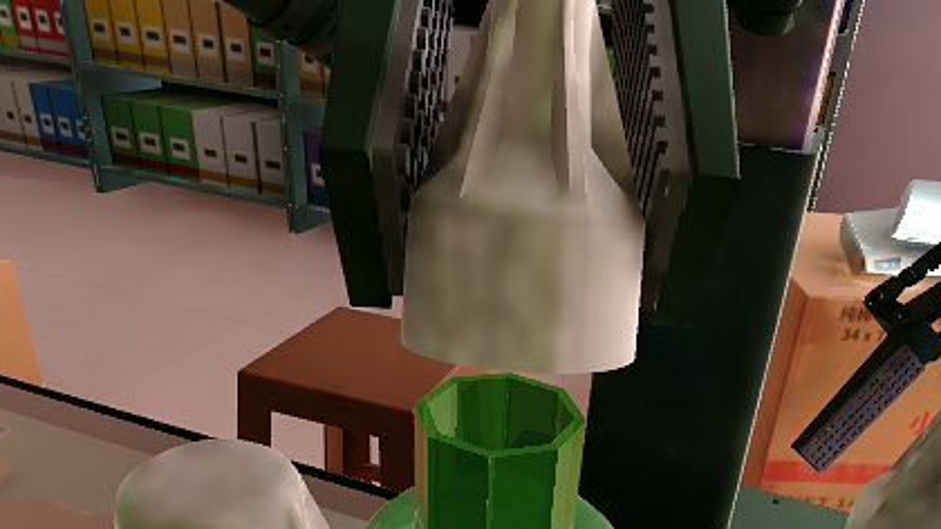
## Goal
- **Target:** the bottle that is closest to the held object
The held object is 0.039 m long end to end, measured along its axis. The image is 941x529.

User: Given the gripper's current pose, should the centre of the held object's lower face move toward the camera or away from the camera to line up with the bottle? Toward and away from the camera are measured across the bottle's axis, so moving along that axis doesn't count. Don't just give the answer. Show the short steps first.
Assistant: Bottom at (518, 348), bottle at (500, 411)
Gap along the axis ≈ 10.3 mm
Pushed straight on, it lands at (513, 424)
Its miss has a component of 12.2 px toward the camera
Scale that way ≈ 4.07 px/mm
Offset = 12.2 / 4.07 = 3.0 mm
Answer: away
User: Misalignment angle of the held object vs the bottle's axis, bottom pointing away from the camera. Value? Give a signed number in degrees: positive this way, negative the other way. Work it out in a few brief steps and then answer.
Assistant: If it were straight, the held object would be seen about 65° from end-on
It's seen about 79° from end-on
Its rear end leans 79 - 65 = 14° away from the camera, so its bottom points toward the camera
Answer: -14
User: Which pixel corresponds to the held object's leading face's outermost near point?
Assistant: (518, 375)
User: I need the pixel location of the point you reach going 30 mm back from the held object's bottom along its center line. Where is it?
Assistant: (538, 73)
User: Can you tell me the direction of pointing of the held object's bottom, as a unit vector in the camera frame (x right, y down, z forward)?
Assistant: [-0.09, 0.96, 0.26]
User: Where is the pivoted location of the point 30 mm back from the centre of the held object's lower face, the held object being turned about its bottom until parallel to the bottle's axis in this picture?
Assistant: (537, 72)
